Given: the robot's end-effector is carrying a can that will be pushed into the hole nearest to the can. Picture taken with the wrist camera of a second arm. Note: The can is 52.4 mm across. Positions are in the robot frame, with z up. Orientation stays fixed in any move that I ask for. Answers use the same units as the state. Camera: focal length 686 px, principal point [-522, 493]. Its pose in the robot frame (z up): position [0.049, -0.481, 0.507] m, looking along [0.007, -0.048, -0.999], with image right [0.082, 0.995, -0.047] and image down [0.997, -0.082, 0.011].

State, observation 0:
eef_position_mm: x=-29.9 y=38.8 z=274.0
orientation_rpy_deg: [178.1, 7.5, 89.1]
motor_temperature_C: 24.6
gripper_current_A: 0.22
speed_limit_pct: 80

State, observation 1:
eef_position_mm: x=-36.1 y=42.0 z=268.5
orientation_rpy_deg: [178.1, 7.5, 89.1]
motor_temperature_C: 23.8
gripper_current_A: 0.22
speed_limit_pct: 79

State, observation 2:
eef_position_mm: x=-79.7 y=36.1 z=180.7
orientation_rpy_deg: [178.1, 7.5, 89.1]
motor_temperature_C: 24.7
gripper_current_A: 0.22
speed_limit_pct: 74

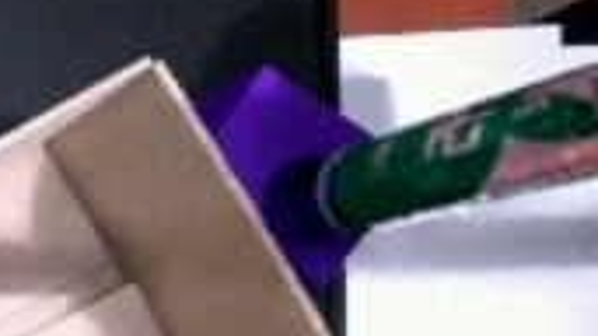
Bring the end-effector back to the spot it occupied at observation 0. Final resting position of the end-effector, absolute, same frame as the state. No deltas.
x=-29.9 y=38.8 z=274.0
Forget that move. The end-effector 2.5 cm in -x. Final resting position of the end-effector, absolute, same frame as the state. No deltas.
x=-104.7 y=36.1 z=180.7
